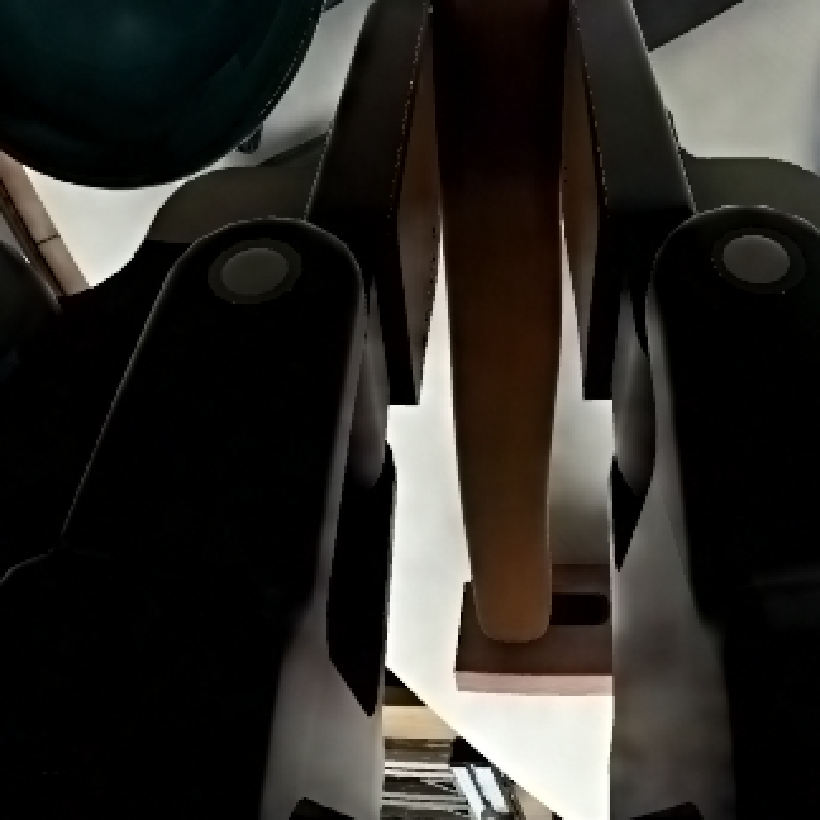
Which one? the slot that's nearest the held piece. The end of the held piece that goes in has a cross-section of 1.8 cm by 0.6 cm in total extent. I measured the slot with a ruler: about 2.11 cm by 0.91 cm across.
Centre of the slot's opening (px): [564, 609]
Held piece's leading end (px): [513, 634]
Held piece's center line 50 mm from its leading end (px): [514, 568]
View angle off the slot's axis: 21 degrees
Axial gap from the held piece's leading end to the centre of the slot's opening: 0.4 mm
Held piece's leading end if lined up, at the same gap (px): [565, 608]
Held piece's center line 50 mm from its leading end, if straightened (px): [516, 567]
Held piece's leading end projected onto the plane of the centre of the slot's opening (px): [513, 634]
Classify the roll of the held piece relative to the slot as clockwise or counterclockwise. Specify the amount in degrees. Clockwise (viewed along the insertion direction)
Counterclockwise, 3 degrees
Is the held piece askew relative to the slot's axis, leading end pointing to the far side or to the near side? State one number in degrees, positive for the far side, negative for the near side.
0
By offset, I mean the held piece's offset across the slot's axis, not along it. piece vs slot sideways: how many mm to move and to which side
13.0 mm, right
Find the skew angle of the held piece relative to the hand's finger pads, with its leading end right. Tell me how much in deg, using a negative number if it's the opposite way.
1
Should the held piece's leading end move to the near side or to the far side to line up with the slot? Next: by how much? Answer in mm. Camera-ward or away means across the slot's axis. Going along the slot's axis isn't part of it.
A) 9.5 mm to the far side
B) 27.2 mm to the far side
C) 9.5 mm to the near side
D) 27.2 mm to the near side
A
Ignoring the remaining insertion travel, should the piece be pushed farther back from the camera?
Yes.
